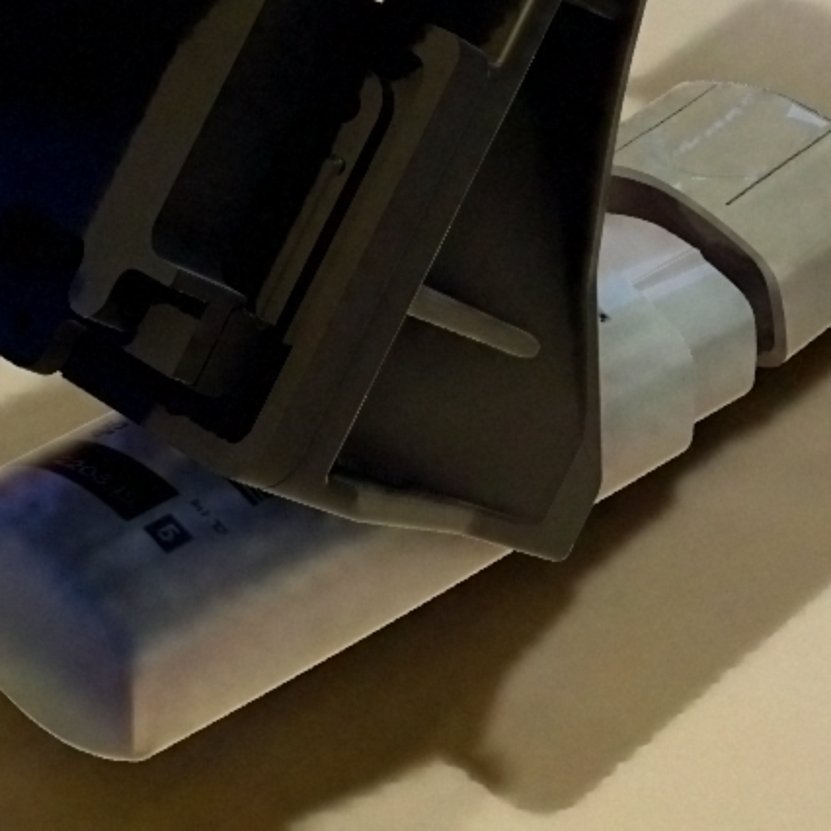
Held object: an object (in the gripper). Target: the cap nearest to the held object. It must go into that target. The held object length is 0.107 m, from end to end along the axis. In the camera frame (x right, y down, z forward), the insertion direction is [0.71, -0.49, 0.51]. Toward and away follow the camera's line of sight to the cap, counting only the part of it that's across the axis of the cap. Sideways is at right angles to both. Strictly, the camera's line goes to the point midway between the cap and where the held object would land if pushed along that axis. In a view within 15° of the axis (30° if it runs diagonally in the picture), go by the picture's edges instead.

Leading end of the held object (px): [650, 300]
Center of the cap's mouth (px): [667, 262]
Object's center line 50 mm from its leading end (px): [388, 440]
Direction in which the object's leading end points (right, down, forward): [0.71, -0.34, 0.62]
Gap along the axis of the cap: 4.7 mm
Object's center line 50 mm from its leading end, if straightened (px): [391, 492]
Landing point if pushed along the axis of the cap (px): [673, 283]
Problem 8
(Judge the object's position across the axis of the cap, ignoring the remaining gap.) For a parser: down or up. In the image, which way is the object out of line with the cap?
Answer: down
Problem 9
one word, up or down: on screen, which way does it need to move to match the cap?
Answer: up
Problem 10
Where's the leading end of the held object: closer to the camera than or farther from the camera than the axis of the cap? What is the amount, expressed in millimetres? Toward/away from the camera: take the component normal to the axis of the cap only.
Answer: Farther, 2.1 mm
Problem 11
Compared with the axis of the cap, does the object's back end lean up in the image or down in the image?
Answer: Up
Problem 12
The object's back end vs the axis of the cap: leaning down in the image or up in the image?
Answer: Up
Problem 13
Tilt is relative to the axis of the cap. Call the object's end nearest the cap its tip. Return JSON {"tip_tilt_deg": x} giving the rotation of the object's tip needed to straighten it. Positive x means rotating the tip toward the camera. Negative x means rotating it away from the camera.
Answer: {"tip_tilt_deg": 8.2}
